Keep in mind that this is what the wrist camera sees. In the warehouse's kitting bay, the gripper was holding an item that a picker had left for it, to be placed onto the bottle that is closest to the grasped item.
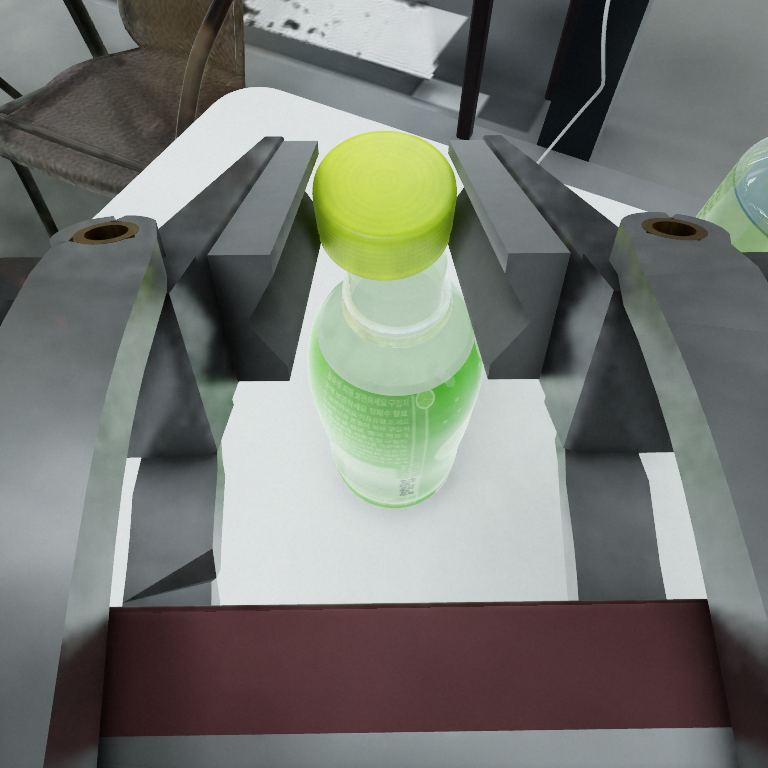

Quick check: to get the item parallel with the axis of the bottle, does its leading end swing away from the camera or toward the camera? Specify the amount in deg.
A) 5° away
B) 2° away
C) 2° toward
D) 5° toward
D
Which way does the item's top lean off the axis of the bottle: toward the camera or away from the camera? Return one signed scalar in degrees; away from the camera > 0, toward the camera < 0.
-5
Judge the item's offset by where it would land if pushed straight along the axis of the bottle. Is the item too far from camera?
No
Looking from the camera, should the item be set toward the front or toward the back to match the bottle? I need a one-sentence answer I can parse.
It should be set toward the back.
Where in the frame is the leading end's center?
(384, 223)
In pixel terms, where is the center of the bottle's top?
(397, 260)
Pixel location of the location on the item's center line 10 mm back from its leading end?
(384, 191)
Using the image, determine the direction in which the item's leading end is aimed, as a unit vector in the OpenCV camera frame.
[0.00, 0.36, 0.93]
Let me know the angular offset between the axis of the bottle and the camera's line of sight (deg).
41°
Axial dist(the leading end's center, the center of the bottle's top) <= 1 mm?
No
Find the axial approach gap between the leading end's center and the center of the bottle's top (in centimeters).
1.42 cm
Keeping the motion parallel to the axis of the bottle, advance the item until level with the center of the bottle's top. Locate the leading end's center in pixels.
(385, 265)
